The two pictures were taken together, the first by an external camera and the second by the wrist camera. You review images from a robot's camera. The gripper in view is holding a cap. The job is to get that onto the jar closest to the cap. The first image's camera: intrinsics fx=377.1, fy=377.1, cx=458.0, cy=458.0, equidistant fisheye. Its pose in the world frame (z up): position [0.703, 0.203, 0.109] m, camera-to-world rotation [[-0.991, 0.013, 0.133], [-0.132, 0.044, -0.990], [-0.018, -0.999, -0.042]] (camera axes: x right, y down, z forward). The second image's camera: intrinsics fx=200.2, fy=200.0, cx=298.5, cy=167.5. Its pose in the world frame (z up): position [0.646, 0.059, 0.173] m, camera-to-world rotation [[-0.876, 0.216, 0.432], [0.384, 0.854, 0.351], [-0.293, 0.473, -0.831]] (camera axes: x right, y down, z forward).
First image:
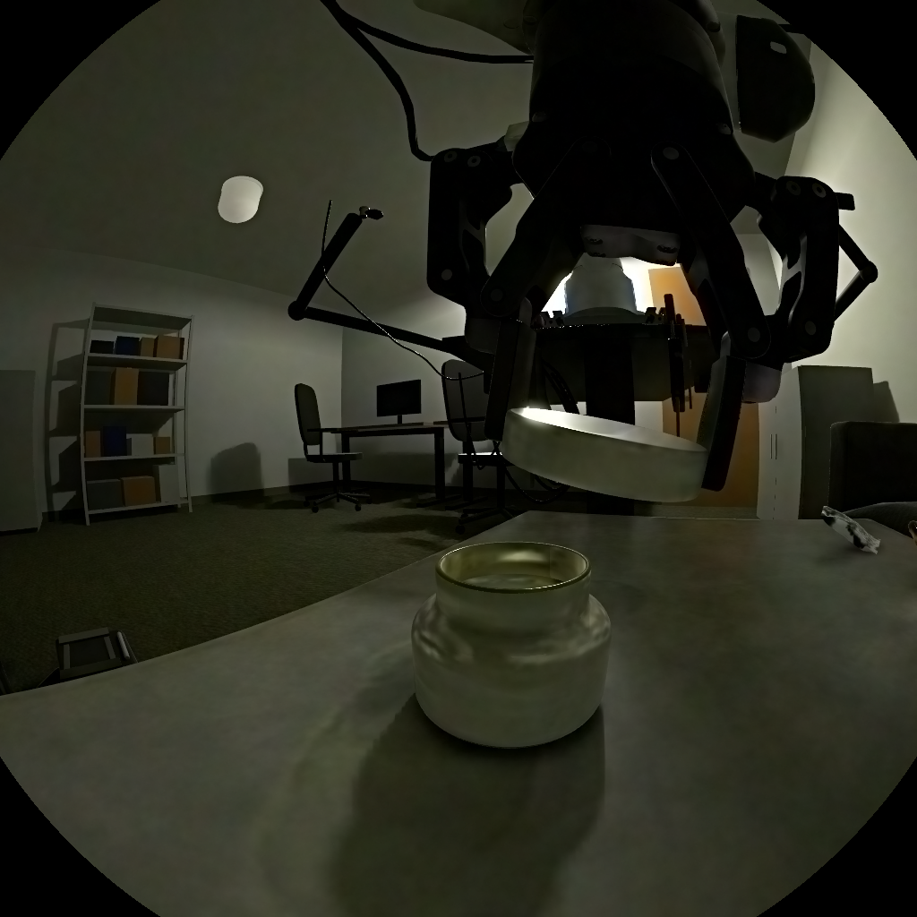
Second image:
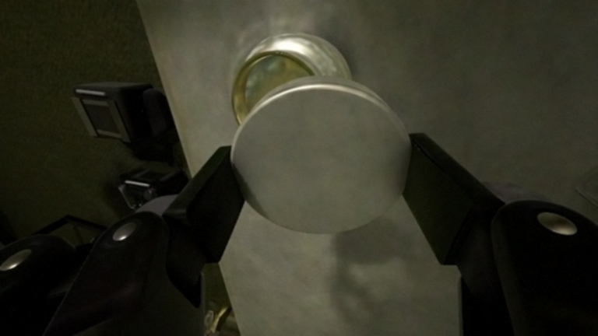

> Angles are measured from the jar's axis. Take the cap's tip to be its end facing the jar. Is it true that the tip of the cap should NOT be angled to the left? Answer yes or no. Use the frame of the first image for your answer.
yes
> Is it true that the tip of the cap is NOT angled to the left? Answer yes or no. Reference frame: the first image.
no
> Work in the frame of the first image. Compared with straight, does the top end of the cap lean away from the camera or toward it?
toward
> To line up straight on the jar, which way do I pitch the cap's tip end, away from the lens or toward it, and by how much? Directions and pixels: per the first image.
Toward the lens, 8.3°
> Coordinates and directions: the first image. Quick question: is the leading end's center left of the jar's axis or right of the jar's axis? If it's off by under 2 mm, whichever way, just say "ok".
right
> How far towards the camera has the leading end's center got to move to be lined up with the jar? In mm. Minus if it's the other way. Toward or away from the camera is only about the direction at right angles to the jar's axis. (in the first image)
-18.9
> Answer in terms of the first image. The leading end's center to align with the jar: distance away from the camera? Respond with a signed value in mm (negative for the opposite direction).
18.9
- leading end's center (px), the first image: (600, 467)
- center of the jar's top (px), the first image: (513, 561)
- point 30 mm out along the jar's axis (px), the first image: (513, 482)
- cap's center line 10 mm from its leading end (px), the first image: (607, 435)
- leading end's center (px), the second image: (317, 159)
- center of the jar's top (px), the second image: (275, 109)
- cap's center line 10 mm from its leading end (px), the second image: (317, 173)
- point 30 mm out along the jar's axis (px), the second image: (249, 124)
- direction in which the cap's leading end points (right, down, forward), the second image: [0.08, -0.56, 0.82]
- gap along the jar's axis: 36.9 mm
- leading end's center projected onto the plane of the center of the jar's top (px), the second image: (331, 130)
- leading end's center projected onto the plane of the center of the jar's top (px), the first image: (596, 580)
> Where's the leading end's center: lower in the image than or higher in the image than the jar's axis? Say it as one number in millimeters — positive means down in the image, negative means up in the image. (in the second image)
9.5
